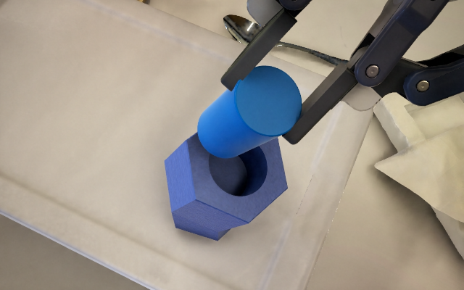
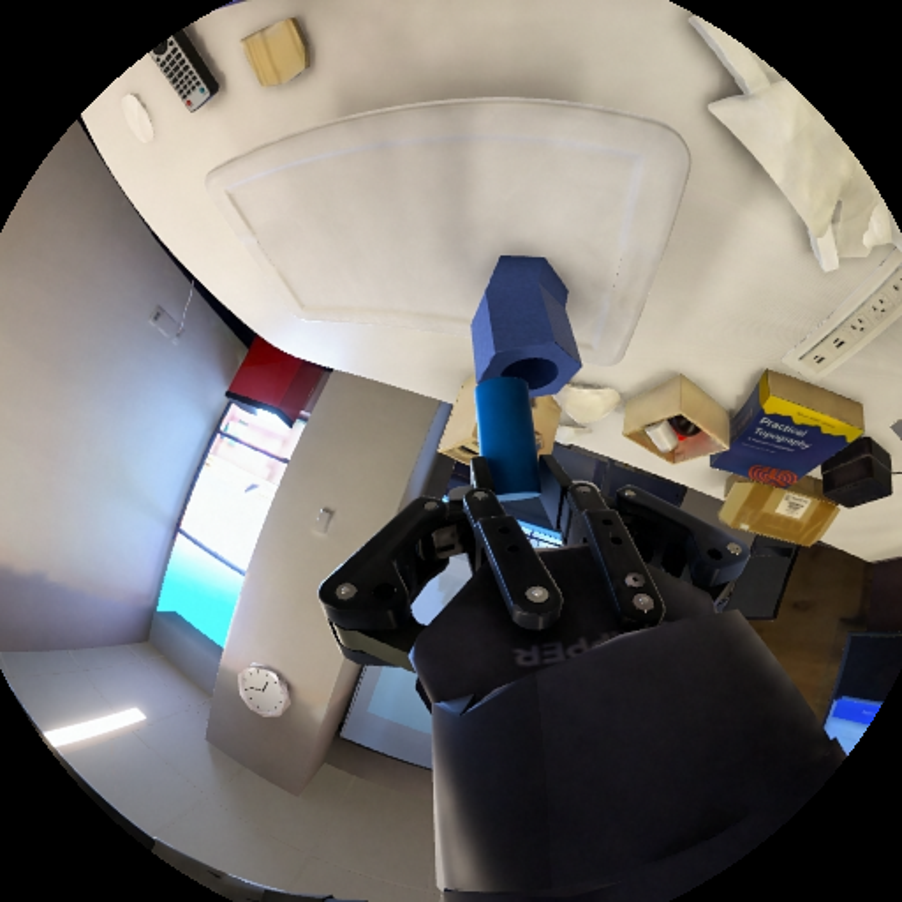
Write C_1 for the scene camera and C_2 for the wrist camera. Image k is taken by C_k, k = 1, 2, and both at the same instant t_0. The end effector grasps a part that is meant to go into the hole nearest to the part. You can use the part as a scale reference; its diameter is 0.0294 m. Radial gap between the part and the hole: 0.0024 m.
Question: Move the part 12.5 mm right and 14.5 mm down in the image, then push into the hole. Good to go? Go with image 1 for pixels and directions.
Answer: No. Tilt the part's tail end 3.1 degrees right and 5.5 degrees up in the image, pivoting on its leading end. Then make that move, and guide it straight in.
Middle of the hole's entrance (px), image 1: x=238, y=164
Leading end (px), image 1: x=224, y=130
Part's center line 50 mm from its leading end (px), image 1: x=260, y=106
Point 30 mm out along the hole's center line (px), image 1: x=262, y=150
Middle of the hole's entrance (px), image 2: x=529, y=375
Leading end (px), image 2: x=501, y=388
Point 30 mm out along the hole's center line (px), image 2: x=537, y=421
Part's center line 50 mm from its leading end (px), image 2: x=510, y=479
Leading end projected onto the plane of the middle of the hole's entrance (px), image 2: x=498, y=371
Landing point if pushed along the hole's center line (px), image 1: x=217, y=136

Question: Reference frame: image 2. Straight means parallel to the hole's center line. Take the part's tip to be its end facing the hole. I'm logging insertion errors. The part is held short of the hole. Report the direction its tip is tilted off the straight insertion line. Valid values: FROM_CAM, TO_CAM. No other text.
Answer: TO_CAM
